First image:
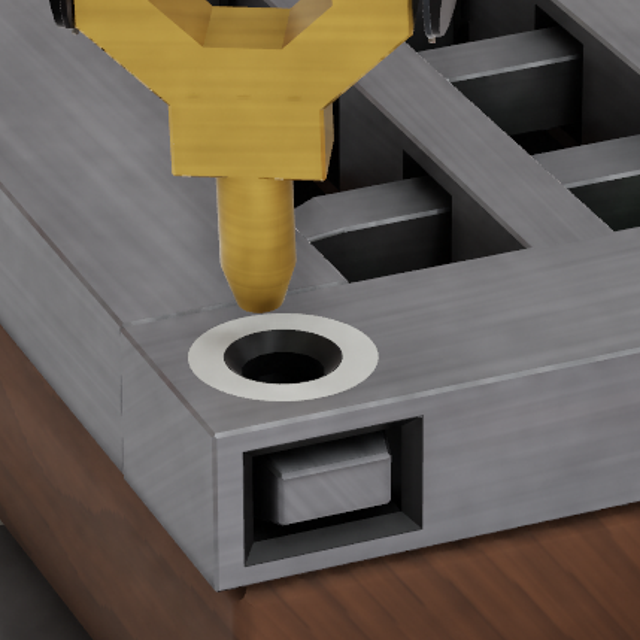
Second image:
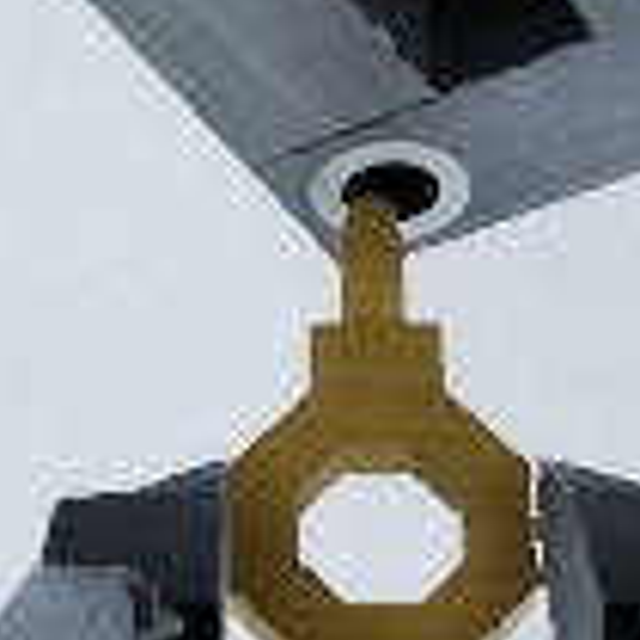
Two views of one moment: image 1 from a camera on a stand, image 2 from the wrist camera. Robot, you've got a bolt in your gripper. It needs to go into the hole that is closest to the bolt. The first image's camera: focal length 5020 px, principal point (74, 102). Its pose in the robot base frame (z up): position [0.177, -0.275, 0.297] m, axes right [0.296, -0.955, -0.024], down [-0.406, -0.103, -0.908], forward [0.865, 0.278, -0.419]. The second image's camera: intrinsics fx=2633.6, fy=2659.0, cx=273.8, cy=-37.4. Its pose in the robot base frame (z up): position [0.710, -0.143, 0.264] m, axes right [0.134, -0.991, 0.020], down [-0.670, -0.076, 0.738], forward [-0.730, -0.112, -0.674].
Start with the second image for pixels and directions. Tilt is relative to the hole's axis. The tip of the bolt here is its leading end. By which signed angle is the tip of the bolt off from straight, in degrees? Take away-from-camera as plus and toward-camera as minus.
-8°

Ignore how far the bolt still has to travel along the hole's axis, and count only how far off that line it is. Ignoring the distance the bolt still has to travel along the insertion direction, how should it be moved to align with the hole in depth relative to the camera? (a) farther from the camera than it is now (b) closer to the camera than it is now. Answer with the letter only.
a

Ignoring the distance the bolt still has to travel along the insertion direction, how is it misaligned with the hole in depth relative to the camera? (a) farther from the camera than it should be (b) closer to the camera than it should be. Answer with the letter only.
b

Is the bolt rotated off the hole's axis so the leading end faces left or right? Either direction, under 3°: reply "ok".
ok

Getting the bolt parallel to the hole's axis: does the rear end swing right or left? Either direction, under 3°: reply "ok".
ok
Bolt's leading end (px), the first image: (260, 302)
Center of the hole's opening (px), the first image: (283, 356)
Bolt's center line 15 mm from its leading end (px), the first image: (252, 143)
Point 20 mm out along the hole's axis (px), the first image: (281, 126)
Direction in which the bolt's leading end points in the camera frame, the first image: [0.06, 0.84, 0.53]
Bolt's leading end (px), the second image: (370, 203)
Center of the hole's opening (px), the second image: (390, 192)
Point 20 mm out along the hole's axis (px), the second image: (401, 372)
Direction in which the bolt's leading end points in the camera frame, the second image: [-0.01, -0.82, 0.57]
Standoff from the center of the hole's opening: 3.3 mm
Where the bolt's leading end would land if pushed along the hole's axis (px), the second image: (368, 174)
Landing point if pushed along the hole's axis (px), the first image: (260, 339)

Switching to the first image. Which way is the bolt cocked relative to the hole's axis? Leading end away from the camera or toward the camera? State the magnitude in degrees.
8° away

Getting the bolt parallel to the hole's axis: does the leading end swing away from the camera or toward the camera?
Toward
